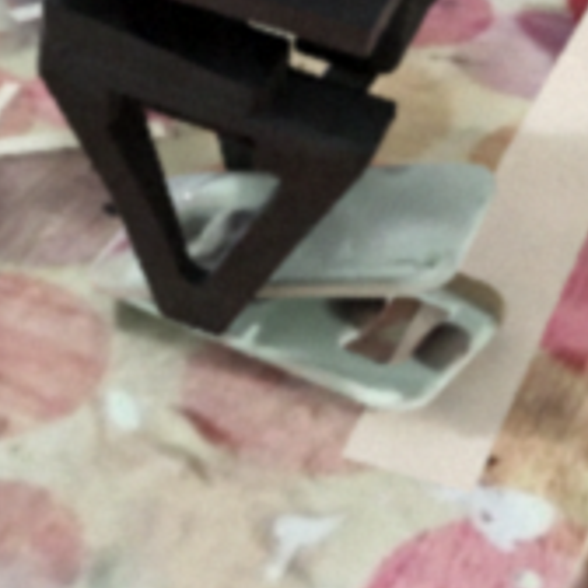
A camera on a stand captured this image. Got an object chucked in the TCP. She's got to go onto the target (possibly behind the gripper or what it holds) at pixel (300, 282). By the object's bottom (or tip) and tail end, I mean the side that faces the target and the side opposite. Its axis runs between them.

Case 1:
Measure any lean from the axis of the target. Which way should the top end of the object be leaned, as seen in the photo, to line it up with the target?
Right

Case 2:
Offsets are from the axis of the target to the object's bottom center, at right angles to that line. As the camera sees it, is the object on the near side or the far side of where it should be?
the near side

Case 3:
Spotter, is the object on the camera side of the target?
Yes

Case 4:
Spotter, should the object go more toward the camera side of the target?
No

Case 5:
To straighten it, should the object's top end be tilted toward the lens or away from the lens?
Toward the lens, 6 degrees.

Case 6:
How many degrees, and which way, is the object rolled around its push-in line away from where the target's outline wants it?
13° counterclockwise.

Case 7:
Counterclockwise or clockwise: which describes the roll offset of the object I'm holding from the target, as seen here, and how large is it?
Counterclockwise, 13°.

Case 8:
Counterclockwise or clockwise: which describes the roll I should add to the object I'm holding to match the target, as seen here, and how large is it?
Clockwise, 13°.

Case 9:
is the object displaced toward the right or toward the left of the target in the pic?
toward the left

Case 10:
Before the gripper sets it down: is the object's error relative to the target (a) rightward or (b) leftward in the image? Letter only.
b

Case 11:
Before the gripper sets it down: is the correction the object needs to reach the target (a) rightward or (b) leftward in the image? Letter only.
a
